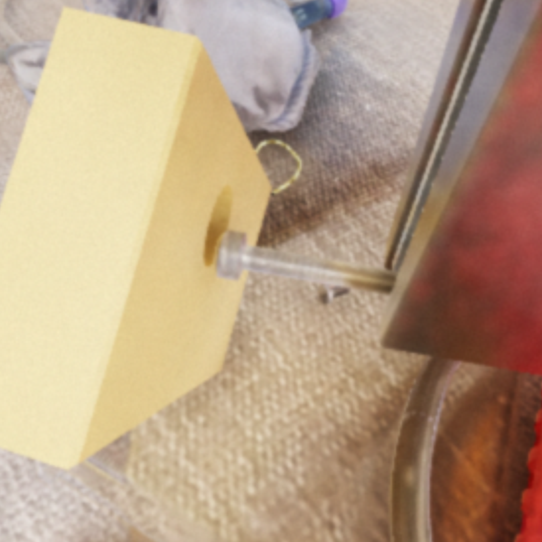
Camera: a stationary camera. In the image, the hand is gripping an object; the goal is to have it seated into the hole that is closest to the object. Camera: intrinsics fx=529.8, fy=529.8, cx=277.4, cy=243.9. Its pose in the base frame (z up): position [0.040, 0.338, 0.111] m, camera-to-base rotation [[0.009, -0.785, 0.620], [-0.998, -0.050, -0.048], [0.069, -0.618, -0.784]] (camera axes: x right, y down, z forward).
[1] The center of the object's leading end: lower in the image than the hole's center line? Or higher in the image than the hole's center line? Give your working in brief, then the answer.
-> Leading end at (217, 252), hole at (218, 226)
Gap along the axis ≈ 1.5 mm
Pushed straight in, it lands at (207, 249)
Its miss has a component of 25.9 px toward the bottom of the picture
Scale that way ≈ 6.7 px/mm
Offset = 25.9 / 6.7 = 3.9 mm
=> lower

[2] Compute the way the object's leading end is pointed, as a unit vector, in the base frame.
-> [0.16, 0.99, -0.01]

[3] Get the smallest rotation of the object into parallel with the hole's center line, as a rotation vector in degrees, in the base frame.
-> [0, 0, -6]

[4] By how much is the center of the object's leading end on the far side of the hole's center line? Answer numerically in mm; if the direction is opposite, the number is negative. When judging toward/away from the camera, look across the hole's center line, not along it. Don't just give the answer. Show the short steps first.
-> Leading end at (217, 252), hole at (218, 226)
Gap along the axis ≈ 1.5 mm
Pushed straight in, it lands at (207, 249)
Its miss has a component of 4.4 px nearer to the camera
Scale that way ≈ 1.58 px/mm
Offset = 4.4 / 1.58 = 2.8 mm
=> -2.8

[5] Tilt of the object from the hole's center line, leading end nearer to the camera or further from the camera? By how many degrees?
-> nearer, 3 degrees

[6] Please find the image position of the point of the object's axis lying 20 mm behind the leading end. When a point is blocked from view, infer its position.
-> (353, 276)

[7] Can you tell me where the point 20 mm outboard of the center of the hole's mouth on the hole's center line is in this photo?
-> (347, 259)

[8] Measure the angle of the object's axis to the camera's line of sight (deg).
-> 80 degrees

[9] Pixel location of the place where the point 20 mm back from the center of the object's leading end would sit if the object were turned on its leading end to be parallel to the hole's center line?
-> (350, 288)
